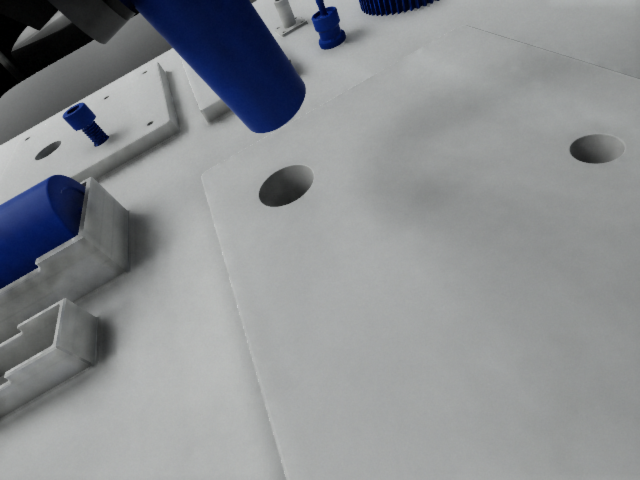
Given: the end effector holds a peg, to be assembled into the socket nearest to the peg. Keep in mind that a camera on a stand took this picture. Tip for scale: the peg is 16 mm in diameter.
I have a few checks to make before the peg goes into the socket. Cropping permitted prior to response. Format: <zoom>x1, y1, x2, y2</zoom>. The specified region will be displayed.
<zoom>170, 0, 500, 330</zoom>
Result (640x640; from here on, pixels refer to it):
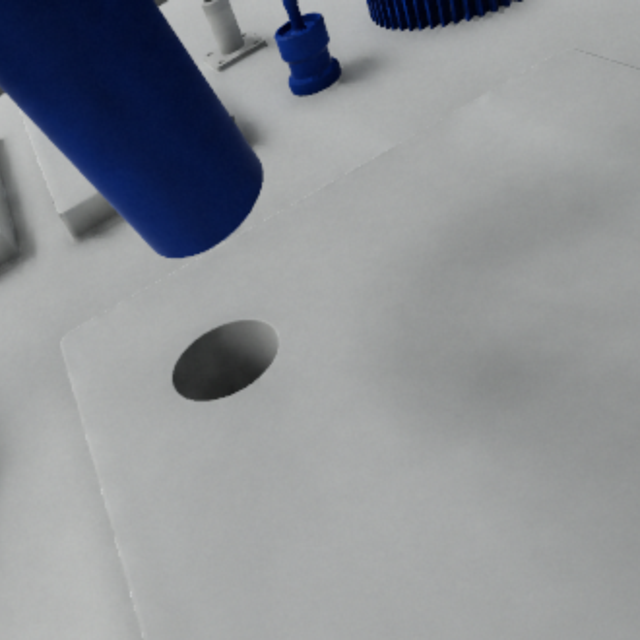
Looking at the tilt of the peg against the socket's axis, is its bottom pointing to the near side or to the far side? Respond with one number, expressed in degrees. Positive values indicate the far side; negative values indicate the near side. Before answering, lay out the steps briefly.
If it were straight, the peg would be seen about 66° from end-on
It's seen about 57° from end-on
Its top leans 66 - 57 = 9° to the near side, so its bottom points to the far side
So: 9
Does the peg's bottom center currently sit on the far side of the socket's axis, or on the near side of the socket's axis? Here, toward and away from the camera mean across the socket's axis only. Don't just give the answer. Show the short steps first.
Bottom at (205,204), socket at (224,358)
Gap along the axis ≈ 24.8 mm
Pushed straight in, it lands at (281,358)
Its miss has a component of 27.4 px to the near side
Scale that way ≈ 4.12 px/mm
Offset = 27.4 / 4.12 = 6.7 mm
So: near side
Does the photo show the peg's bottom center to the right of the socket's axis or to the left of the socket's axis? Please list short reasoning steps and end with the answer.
Bottom at (205,204), socket at (224,358)
Gap along the axis ≈ 24.8 mm
Pushed straight in, it lands at (281,358)
Its miss has a component of 49.6 px right
Scale that way ≈ 6.98 px/mm
Offset = 49.6 / 6.98 = 7.1 mm
So: right
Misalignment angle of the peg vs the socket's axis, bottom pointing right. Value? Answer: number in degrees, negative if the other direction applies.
11
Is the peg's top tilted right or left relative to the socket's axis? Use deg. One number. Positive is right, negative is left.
-11
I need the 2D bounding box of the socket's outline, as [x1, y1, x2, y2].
[173, 319, 278, 399]
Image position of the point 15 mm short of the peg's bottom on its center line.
(123,101)
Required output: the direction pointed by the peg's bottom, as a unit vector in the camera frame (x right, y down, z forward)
[0.46, 0.41, 0.79]
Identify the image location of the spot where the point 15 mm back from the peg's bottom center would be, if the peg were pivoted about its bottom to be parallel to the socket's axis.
(142,76)
